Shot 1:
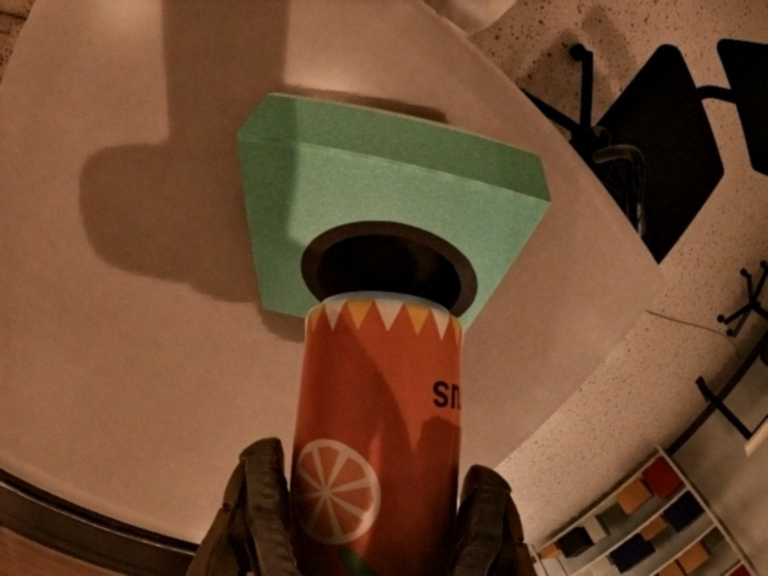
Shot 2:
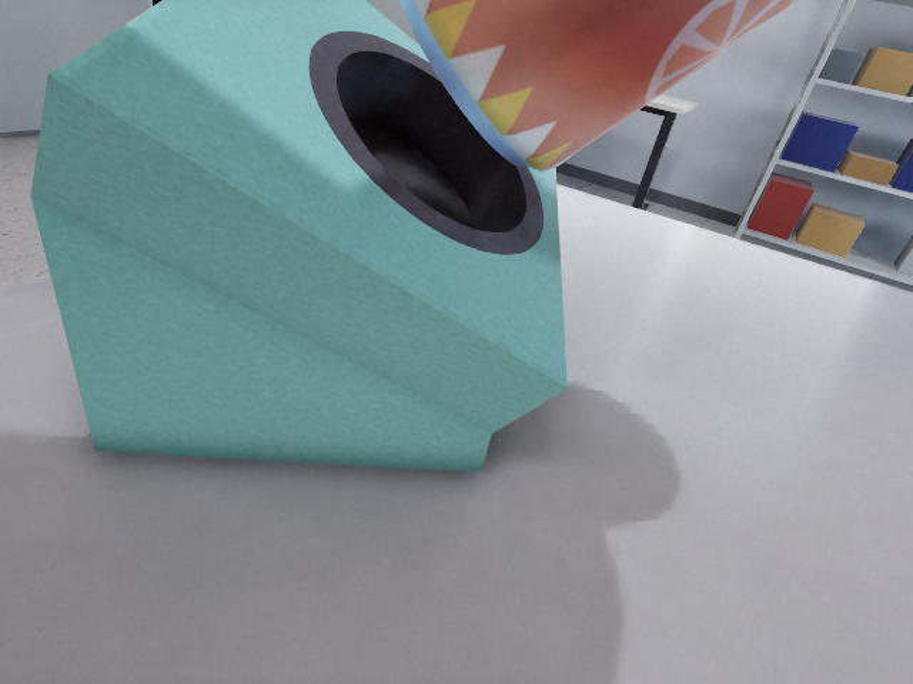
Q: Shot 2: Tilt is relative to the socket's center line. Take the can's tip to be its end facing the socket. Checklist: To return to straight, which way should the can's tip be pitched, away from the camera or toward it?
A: The tip should be pitched 10° away from the camera.
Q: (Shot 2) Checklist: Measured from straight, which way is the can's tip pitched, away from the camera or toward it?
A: The tip is pitched 10° toward the camera.
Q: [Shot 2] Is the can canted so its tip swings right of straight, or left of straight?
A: Left
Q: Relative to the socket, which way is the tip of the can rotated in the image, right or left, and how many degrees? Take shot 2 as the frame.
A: Left, 13 degrees
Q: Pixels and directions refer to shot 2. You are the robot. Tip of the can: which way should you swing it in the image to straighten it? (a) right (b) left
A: a
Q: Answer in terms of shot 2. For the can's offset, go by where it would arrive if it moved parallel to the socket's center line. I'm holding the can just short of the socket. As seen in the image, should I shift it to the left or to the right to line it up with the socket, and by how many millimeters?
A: To the right, 5 mm
